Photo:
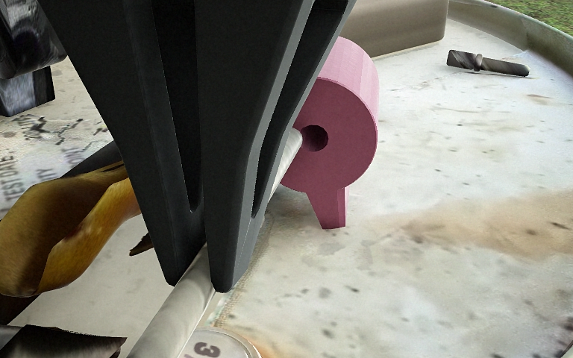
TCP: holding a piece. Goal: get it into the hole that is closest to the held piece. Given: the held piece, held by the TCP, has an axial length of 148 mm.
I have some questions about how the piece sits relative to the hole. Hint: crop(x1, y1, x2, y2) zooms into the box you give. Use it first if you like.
crop(230, 70, 350, 190)
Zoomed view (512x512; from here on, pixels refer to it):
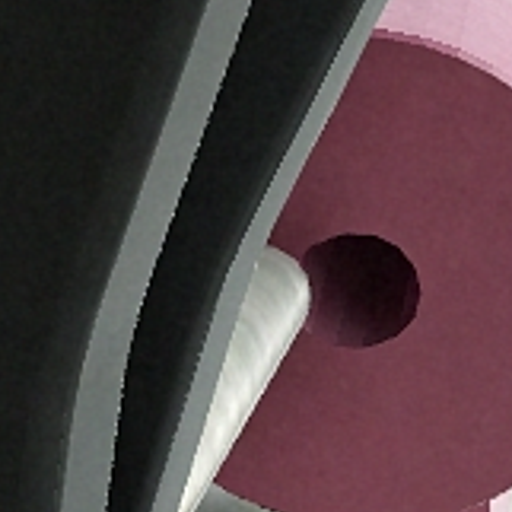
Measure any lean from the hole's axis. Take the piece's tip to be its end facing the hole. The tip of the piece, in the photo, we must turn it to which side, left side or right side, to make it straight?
left
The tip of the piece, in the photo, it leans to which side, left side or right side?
right
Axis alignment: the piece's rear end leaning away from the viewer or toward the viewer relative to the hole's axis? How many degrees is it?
2° toward
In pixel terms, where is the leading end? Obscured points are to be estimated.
(265, 286)
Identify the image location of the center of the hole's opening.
(354, 291)
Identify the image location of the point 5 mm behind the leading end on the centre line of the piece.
(249, 310)
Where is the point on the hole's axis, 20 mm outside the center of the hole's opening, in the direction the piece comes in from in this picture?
(325, 410)
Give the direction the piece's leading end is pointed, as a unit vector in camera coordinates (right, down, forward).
[0.25, -0.40, 0.88]
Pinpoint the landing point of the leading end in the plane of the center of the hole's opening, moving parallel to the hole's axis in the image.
(266, 283)
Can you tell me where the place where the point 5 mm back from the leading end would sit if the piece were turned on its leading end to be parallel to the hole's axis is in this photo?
(257, 314)
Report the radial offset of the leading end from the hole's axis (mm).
6.6
